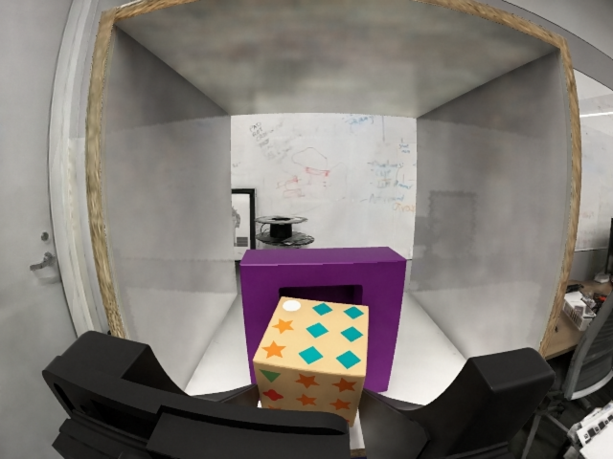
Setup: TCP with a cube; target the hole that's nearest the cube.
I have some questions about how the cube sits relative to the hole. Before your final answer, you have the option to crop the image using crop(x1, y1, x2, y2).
crop(230, 249, 440, 459)
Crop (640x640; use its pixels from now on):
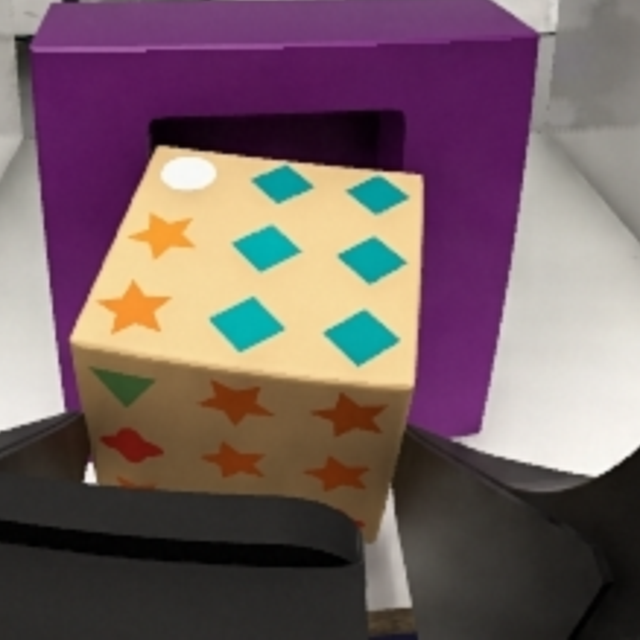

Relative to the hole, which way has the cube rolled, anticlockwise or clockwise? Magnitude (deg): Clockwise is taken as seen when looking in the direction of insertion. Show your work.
Across its leading end, its midline runs from [162, 237] to [407, 267]
Matched to the hole, that would run from [162, 239] to [407, 265]
So it's rolled about 1° clockwise
Answer: Clockwise, 1°

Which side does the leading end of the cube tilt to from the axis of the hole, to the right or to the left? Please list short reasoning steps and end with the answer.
Leading end at [283, 254]
50 mm back along its center line: [244, 427]
If it were straight, that would be at [319, 391]
The difference has a component of 83.9 px to the left
At about 5.46 px/mm, that's 83.9 / 5.46 = 15.4 mm
Its back end leans asin(15.4 / 50) = 18° that way, so its leading end points to the right
Answer: Right

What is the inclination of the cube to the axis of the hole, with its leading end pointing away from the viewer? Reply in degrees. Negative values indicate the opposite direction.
-9

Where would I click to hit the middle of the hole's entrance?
[276, 228]

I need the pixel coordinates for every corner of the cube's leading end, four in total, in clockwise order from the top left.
[157, 141], [423, 170], [392, 346], [167, 317]

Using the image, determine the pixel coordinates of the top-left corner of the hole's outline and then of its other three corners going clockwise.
[146, 117], [407, 107], [389, 318], [155, 332]

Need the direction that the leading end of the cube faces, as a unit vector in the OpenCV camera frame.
[0.19, -0.38, 0.90]

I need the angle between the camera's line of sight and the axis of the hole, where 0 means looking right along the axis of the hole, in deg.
31°

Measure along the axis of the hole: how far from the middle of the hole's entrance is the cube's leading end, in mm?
13.3 mm

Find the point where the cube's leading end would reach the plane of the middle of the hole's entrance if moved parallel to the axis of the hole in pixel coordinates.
[276, 226]
